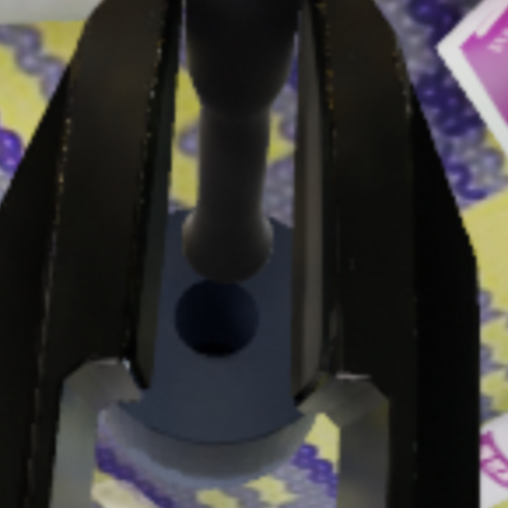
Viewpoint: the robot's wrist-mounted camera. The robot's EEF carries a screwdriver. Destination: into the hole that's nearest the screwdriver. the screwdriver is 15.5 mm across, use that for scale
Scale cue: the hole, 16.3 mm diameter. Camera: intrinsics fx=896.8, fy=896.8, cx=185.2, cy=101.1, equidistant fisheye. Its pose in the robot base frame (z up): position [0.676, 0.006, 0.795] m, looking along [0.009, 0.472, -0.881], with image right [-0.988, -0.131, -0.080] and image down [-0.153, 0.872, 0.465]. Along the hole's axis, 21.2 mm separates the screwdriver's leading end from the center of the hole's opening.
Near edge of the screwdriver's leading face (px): (223, 285)
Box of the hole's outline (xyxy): [173, 278, 259, 356]
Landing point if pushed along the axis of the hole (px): (222, 296)

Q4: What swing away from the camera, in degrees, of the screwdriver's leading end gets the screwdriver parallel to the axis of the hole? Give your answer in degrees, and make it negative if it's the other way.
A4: 0
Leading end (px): (227, 245)
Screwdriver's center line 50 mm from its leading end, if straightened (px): (243, 58)

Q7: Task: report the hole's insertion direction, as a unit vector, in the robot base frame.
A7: [-0.08, 0.91, -0.42]
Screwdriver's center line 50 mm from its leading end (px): (238, 58)
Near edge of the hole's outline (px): (212, 356)

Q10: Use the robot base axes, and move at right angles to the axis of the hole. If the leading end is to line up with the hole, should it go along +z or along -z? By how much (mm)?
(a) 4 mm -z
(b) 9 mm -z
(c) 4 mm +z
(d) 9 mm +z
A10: c
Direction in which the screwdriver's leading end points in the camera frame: [0.01, 0.61, 0.79]

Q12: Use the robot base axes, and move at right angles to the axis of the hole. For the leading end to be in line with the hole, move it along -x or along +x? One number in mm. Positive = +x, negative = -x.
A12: 1

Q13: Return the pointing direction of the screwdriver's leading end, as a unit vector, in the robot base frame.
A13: [-0.09, 0.90, -0.42]
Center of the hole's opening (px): (216, 317)

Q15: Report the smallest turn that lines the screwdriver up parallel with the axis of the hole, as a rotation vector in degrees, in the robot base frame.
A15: [0, 0, -1]

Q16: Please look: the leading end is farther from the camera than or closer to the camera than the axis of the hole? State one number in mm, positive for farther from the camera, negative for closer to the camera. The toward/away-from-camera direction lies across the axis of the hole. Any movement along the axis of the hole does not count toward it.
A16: 4

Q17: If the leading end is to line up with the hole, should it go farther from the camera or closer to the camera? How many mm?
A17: Closer, 4 mm
